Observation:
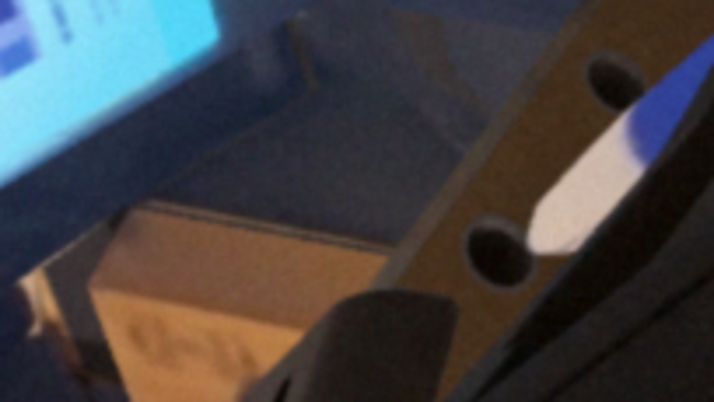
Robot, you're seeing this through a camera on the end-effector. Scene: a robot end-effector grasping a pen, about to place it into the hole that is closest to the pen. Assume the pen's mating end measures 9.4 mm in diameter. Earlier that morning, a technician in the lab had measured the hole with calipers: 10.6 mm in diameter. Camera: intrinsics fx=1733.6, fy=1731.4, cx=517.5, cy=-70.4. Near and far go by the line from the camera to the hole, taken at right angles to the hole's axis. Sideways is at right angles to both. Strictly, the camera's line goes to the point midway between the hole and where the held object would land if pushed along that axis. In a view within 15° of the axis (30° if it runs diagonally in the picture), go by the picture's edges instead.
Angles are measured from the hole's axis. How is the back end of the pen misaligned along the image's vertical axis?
Tilted down

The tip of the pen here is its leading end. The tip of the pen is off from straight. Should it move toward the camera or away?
toward

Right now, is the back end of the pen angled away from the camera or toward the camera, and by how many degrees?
Toward the camera, 2 degrees

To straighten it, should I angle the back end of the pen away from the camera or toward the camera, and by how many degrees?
Away from the camera, 2 degrees

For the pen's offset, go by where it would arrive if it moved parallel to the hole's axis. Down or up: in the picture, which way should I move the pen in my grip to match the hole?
up

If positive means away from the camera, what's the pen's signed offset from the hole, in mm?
-4.6 mm
